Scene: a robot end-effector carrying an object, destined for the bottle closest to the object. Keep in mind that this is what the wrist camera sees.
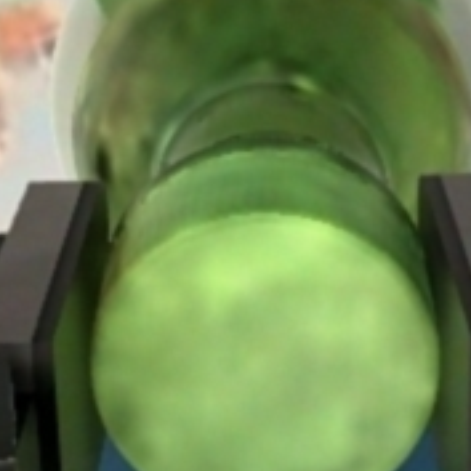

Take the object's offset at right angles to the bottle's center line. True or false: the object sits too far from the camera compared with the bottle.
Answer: False
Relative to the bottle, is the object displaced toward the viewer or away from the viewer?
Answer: Toward the viewer
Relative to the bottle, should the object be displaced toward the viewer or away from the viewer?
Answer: Away from the viewer
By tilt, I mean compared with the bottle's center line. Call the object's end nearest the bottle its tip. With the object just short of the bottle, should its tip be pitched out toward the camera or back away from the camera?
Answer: Back away from the camera
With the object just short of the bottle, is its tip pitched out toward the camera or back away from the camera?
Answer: Out toward the camera
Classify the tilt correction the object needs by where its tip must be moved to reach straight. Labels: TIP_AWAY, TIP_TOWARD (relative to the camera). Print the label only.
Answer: TIP_AWAY
